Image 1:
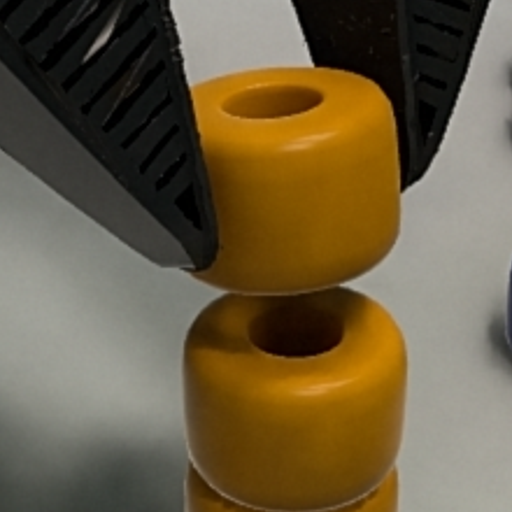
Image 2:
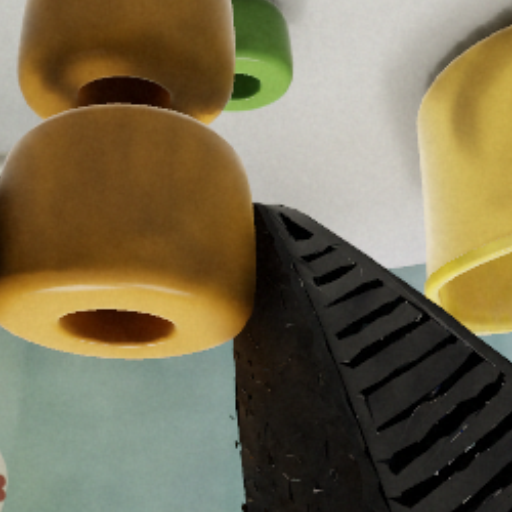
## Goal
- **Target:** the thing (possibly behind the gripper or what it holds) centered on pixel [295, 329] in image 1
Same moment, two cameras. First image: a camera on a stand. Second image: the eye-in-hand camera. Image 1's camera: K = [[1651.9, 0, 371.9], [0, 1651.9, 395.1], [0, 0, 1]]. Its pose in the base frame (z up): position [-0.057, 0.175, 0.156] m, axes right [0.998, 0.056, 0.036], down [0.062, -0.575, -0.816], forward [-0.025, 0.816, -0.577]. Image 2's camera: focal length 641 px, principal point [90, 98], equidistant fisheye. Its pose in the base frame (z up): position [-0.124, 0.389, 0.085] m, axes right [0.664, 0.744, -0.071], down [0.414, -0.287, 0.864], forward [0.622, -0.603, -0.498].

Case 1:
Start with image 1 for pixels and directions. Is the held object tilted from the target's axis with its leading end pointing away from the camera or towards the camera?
towards

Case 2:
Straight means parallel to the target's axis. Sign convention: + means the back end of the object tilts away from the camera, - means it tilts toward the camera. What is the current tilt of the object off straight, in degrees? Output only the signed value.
+6

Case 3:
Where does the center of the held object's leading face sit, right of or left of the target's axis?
left

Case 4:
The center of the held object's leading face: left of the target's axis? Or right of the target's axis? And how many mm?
left, 1.1 mm

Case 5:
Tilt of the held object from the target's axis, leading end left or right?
right

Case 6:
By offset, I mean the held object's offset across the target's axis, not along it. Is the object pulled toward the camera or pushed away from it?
pushed

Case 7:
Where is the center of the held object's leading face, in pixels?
[287, 252]

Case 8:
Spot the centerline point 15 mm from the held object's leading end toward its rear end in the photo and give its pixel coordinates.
[275, 133]

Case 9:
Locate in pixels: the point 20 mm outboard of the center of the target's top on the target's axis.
[296, 184]

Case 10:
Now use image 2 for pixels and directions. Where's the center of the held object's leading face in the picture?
[125, 168]

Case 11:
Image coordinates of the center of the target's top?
[123, 103]

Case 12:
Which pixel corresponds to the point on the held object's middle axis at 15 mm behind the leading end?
[118, 291]

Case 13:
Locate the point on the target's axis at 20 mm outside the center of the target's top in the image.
[115, 259]

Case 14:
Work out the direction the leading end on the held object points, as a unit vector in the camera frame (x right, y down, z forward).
[0.08, -0.79, 0.61]

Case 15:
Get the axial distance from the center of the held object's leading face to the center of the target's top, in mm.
9.8 mm

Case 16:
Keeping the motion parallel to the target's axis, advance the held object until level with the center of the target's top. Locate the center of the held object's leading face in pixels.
[129, 94]

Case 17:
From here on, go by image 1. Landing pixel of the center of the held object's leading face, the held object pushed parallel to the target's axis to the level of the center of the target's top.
[286, 320]
